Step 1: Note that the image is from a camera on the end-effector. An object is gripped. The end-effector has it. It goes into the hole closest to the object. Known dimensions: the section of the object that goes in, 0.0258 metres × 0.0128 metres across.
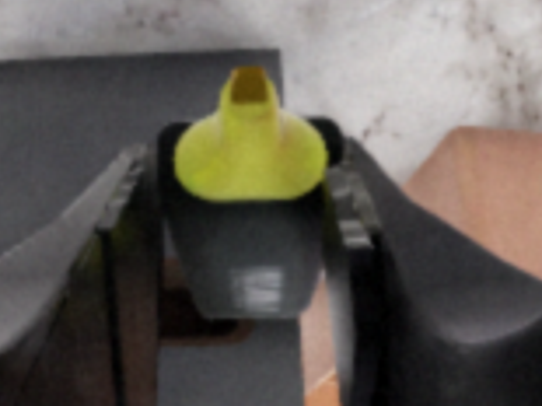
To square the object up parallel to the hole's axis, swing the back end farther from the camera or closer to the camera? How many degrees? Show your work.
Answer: Leading end at (253, 293)
50 mm back along its center line: (251, 215)
If it were straight, that would be at (251, 200)
The difference has a component of 14.8 px closer to the camera
At about 5.37 px/mm, that's 14.8 / 5.37 = 2.8 mm
Its back end leans asin(2.8 / 50) = 3° that way, so its leading end points farther from the camera
Answer: Farther, 3 deg
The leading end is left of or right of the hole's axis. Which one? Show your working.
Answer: Leading end at (253, 293), hole at (169, 301)
Gap along the axis ≈ 0.3 mm
Pushed straight in, it lands at (253, 293)
Its miss has a component of 83.8 px right
Scale that way ≈ 4.51 px/mm
Offset = 83.8 / 4.51 = 18.6 mm
Answer: Right
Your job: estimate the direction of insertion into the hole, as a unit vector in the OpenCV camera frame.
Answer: [0.00, 0.51, 0.86]
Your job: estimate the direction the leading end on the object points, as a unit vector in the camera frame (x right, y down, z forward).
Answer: [-0.01, 0.46, 0.89]
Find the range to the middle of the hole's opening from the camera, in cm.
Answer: 20.1 cm
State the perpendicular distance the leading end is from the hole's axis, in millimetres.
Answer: 18.6 mm
